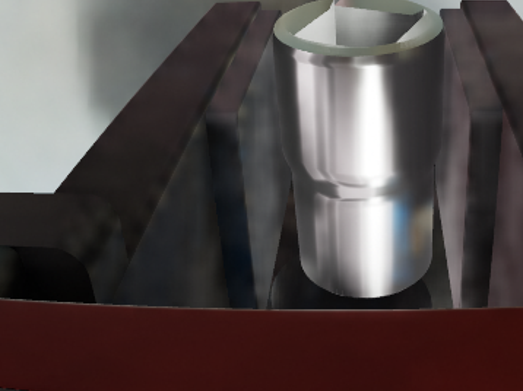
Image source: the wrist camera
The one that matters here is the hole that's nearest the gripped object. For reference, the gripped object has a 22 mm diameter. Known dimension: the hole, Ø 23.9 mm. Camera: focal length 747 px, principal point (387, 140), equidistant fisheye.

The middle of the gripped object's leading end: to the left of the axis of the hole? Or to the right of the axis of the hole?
Right

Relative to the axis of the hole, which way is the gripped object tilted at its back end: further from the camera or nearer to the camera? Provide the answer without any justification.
Further

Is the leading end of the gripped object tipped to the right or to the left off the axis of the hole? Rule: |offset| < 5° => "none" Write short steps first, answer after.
Leading end at (366, 258)
30 mm back along its center line: (359, 77)
If it were straight, that would be at (392, 85)
The difference has a component of 33.6 px to the left
At about 7.74 px/mm, that's 33.6 / 7.74 = 4.3 mm
Its back end leans asin(4.3 / 30) = 8° that way, so its leading end points to the right
Answer: Right

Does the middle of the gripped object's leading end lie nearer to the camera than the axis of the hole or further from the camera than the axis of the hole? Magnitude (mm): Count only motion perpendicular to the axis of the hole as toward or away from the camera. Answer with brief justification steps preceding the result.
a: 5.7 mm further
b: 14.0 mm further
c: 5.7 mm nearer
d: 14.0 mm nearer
Leading end at (366, 258), hole at (352, 297)
Gap along the axis ≈ 3.2 mm
Pushed straight in, it lands at (363, 273)
Its miss has a component of 26.1 px further from the camera
Scale that way ≈ 4.58 px/mm
Offset = 26.1 / 4.58 = 5.7 mm
Answer: a

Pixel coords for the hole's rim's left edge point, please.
(272, 285)

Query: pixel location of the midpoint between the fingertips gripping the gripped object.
(361, 97)

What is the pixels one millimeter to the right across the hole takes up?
6.8

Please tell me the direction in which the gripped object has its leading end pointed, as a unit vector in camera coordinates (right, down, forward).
[0.01, 0.87, 0.49]

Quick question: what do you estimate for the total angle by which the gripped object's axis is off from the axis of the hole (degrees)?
9
